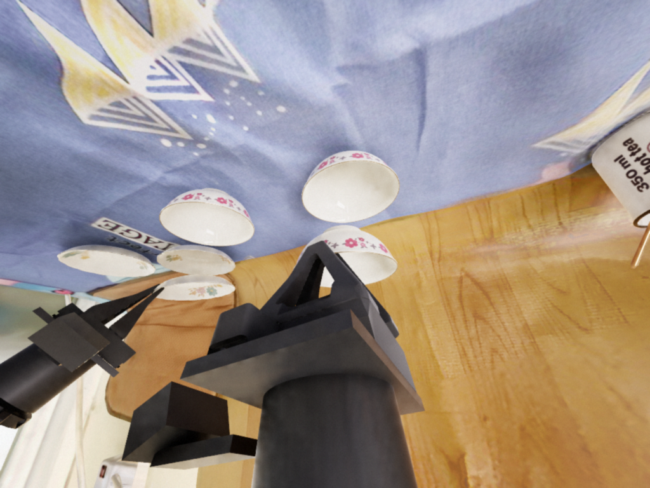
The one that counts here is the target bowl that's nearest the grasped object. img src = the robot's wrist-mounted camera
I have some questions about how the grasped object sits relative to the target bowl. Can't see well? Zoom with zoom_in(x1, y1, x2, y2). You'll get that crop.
zoom_in(230, 120, 400, 290)
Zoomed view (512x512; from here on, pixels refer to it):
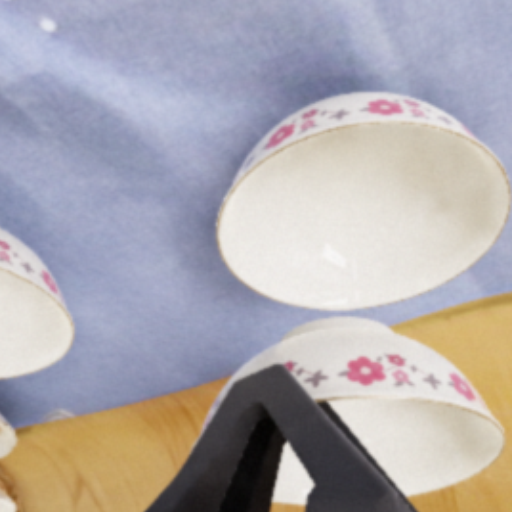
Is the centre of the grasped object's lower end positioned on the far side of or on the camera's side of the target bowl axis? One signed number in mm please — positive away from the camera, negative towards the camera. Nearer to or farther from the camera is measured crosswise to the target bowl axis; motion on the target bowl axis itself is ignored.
17
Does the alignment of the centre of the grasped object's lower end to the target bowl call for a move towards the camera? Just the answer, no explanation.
yes
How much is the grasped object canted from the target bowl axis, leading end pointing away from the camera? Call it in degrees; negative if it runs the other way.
1
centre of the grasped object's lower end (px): [337, 348]
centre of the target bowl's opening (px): [362, 233]
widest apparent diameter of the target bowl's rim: 287 px
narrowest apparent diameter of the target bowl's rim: 175 px
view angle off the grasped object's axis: 62 deg
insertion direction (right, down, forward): [-0.07, -0.90, 0.44]
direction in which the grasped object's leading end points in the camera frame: [-0.03, -0.89, 0.45]
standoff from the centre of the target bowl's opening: 30 mm
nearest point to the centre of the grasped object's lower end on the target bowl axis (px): [374, 315]
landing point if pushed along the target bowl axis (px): [327, 269]
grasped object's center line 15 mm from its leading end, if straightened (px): [342, 390]
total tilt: 2 deg
